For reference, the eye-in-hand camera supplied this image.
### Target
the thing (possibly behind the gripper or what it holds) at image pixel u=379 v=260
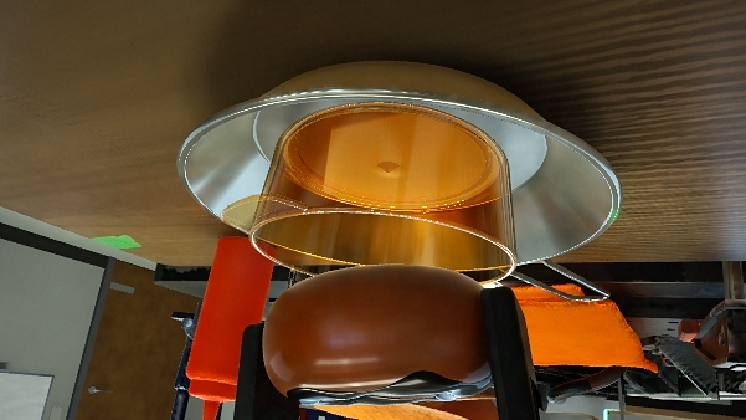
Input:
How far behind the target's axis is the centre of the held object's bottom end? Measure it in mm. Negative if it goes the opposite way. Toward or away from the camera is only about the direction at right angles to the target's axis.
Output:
-28
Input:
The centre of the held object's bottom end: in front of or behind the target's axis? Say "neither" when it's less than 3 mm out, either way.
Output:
In front
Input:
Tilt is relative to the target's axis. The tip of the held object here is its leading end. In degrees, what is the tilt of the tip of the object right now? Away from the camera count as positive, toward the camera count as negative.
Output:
+4.5°
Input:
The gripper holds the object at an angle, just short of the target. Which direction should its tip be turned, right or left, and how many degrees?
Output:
Right, 7.6 degrees
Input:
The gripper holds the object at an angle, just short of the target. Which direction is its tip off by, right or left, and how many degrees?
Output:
Left, 7.6 degrees
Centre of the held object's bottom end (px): x=383, y=289
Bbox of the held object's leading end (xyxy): [296, 257, 476, 310]
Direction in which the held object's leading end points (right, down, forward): [-0.01, -0.94, 0.33]
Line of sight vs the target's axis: 74.4°
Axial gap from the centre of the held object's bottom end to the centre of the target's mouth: 16 mm
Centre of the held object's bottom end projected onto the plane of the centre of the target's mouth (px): x=389, y=233
